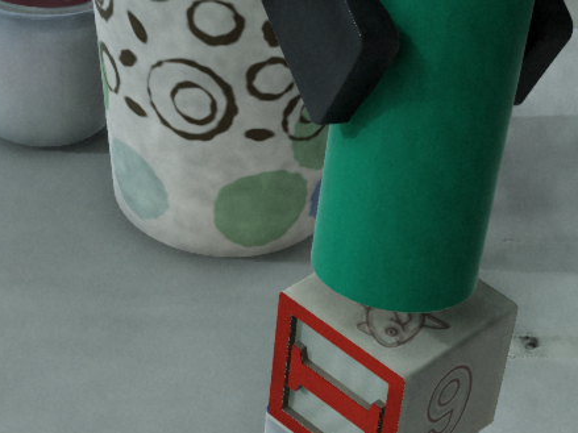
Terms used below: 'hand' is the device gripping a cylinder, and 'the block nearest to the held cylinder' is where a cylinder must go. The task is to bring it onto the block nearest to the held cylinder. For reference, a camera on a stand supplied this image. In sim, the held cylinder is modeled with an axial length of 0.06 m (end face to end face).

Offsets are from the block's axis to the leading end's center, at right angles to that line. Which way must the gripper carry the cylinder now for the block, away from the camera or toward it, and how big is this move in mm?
Away from the camera, 3.1 mm.

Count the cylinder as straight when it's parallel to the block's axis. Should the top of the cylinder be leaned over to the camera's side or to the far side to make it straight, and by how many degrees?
To the camera's side, 10.2 degrees.

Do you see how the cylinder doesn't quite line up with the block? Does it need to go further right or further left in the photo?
It needs to go further right.

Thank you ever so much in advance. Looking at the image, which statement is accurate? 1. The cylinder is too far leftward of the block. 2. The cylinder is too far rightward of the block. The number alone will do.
1

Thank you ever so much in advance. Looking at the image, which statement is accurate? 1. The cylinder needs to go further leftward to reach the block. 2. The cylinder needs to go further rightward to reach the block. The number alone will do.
2
